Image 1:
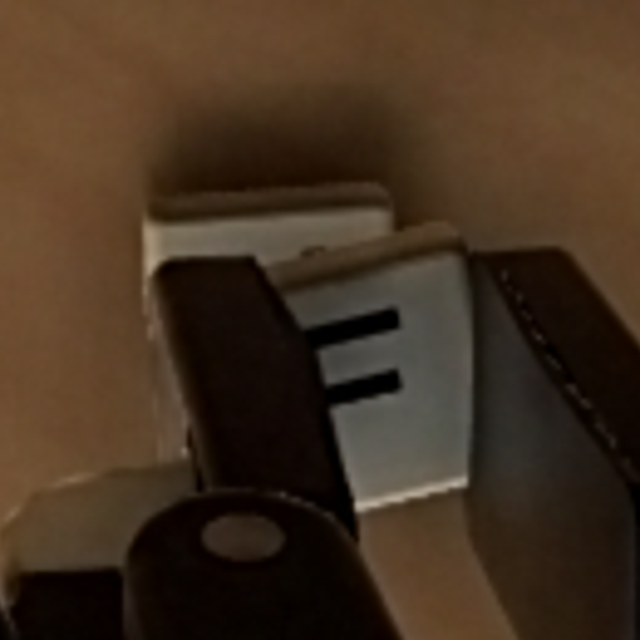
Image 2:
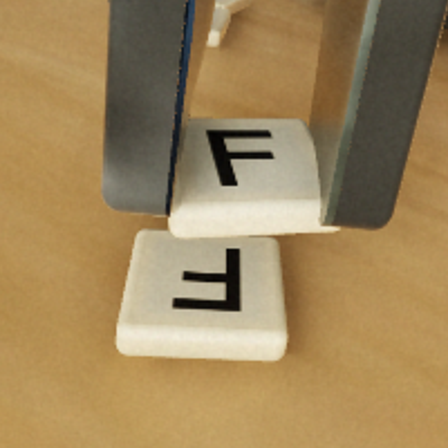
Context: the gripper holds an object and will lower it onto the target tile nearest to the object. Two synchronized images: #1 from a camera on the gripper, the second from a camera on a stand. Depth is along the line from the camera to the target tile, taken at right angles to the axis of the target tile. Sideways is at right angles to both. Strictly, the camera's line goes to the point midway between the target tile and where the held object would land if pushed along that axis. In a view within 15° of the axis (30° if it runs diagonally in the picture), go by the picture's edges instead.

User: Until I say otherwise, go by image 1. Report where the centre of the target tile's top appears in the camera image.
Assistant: [275, 321]

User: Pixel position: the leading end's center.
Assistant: [347, 364]

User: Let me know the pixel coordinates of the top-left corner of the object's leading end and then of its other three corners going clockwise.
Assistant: [189, 277], [453, 212], [502, 450], [246, 512]

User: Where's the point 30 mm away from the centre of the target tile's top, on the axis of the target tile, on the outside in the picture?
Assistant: [352, 509]

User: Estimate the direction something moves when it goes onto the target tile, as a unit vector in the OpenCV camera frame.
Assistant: [-0.02, -0.24, 0.97]

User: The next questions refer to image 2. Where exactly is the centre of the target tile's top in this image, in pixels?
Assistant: [207, 276]

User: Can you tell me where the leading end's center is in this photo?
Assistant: [244, 186]

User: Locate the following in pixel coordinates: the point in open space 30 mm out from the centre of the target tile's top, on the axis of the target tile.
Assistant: [232, 43]

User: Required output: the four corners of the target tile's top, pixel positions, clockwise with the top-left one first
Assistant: [136, 223], [280, 233], [290, 339], [113, 331]

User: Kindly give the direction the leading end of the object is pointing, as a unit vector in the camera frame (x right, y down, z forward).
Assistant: [-0.15, 0.87, 0.47]

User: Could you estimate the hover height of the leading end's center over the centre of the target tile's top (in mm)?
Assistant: 12.1

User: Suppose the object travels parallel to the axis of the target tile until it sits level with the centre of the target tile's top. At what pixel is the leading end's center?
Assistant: [233, 268]

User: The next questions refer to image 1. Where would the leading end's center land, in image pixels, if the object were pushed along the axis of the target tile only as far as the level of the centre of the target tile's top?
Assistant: [317, 298]

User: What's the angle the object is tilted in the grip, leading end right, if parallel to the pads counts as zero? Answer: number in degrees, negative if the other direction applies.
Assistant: 0

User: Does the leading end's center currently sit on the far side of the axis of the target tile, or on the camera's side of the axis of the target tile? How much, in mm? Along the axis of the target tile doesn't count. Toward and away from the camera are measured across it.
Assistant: 0.5 mm to the camera's side

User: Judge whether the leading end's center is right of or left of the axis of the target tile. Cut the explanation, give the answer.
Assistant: Right

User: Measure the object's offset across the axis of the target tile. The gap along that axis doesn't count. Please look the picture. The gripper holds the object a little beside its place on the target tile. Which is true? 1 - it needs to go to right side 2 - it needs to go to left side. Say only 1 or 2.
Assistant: 2

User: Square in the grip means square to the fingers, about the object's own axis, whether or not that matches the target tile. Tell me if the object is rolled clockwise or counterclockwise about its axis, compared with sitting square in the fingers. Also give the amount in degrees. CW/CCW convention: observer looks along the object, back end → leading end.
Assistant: 13° counterclockwise

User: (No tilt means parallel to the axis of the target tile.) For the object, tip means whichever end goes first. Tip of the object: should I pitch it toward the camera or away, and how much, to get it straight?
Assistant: Away, 2°

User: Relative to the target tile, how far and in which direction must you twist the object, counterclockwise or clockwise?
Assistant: Twist it 10° clockwise.

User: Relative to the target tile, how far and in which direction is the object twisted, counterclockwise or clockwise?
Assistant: It's twisted 10° counterclockwise.

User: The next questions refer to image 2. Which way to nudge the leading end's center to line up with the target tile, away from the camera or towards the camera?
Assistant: Towards
